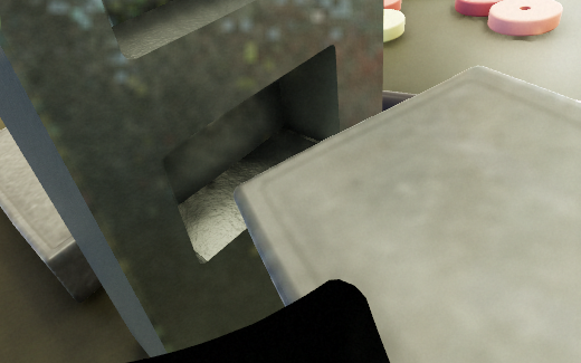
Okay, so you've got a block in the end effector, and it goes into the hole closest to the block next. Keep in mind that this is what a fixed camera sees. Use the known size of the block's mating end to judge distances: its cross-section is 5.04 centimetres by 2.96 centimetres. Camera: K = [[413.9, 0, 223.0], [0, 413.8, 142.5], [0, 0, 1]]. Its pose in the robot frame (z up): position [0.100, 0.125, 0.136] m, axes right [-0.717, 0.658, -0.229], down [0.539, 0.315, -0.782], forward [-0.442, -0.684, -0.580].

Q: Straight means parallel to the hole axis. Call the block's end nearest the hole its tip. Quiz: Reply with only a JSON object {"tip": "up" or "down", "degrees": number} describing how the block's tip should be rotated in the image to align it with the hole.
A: {"tip": "down", "degrees": 17}
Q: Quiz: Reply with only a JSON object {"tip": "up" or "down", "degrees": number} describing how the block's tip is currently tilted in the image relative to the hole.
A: {"tip": "up", "degrees": 17}
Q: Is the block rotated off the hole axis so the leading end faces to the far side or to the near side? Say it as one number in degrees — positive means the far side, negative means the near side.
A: 19
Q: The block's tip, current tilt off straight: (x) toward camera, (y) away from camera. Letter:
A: y
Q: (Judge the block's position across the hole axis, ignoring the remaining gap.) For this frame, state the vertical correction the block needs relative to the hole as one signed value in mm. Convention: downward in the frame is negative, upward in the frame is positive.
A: -2.7 mm
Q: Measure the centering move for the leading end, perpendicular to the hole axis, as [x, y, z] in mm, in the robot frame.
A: [3.1, 0.0, -0.6]
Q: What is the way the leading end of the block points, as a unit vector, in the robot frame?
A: [-0.42, -0.91, -0.05]
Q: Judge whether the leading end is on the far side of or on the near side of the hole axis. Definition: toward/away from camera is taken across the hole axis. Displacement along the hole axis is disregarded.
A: far side
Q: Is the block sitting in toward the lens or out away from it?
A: out
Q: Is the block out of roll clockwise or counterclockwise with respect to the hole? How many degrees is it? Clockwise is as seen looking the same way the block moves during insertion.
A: 8° counterclockwise
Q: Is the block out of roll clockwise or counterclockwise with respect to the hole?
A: counterclockwise
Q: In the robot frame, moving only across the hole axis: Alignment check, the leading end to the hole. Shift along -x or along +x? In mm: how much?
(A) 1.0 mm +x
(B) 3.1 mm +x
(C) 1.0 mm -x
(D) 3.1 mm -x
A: B
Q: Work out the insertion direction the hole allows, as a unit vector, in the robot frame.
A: [0.00, -1.00, 0.00]
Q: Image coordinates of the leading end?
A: (367, 179)
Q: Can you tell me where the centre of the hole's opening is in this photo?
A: (269, 151)
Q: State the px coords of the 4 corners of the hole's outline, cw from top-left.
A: (158, 157), (335, 40), (340, 147), (200, 268)
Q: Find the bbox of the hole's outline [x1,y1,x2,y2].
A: [158, 40, 340, 268]
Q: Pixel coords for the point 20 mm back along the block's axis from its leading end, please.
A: (442, 250)
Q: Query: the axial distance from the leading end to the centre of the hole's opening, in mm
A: 22.9
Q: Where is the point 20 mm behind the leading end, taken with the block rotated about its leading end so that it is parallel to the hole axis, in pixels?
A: (478, 226)
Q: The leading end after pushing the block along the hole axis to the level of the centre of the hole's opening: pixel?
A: (278, 142)
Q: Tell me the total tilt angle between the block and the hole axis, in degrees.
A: 25
